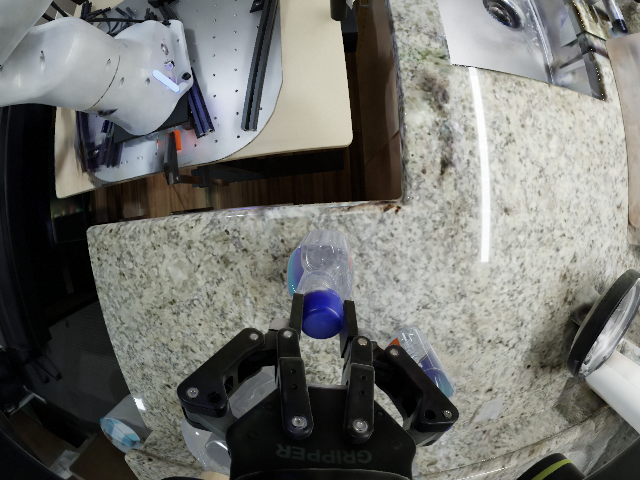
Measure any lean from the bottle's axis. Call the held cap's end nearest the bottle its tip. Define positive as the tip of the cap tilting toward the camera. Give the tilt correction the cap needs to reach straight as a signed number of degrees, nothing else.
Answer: -14.8
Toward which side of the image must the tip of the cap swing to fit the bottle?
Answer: Right
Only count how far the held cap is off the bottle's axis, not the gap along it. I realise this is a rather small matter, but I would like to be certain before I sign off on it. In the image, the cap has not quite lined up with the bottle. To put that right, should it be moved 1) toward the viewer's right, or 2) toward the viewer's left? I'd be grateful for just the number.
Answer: 2
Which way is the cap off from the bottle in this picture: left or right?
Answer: right
